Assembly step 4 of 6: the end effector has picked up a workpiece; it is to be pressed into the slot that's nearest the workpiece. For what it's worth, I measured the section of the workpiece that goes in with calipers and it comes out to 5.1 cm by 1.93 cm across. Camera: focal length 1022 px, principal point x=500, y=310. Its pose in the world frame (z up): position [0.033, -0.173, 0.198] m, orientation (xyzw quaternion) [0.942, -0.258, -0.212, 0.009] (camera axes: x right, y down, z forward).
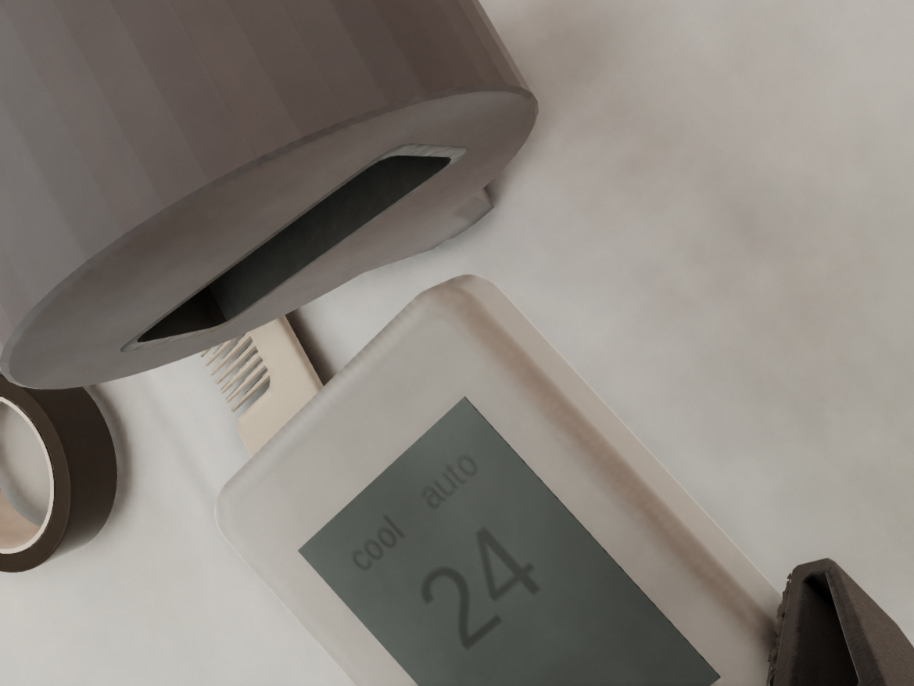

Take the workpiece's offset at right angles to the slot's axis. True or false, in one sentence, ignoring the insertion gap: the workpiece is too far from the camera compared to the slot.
False, it is not too far from the camera.
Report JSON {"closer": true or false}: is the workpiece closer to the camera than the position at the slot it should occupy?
{"closer": true}
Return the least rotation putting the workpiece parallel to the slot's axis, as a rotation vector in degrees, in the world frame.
[-8, 0, -11]
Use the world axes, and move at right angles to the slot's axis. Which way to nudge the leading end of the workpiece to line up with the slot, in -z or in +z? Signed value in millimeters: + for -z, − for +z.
+14
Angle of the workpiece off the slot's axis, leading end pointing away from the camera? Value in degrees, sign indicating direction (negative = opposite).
-1
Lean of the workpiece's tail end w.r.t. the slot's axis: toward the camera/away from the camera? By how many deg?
1° away
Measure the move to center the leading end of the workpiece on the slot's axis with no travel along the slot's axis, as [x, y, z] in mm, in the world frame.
[-5.0, 0.0, -14.3]
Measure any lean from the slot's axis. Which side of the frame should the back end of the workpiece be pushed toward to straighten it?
Left
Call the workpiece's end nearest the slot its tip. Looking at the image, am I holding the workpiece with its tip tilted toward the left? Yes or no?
Yes
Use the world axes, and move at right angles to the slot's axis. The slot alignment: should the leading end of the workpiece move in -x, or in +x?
-x
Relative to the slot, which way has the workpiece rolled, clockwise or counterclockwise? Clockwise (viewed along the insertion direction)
Clockwise
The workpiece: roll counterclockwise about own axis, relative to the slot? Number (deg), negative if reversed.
-7
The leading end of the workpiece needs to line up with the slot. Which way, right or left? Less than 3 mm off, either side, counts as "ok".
Right
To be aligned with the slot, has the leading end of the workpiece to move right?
Yes
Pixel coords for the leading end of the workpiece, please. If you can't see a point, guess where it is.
x=335, y=382
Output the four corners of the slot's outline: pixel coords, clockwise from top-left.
x=126, y=345, x=384, y=154, x=458, y=157, x=222, y=325
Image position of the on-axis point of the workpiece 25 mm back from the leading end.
x=453, y=512
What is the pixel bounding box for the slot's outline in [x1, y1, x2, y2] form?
[126, 154, 458, 345]
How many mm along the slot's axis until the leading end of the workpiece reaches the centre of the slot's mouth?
23 mm
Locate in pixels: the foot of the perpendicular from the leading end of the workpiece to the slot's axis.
x=362, y=379
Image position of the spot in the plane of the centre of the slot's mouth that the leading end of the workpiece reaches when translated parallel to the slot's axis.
x=259, y=241
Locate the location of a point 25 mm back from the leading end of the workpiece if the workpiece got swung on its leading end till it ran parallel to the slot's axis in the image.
x=420, y=537
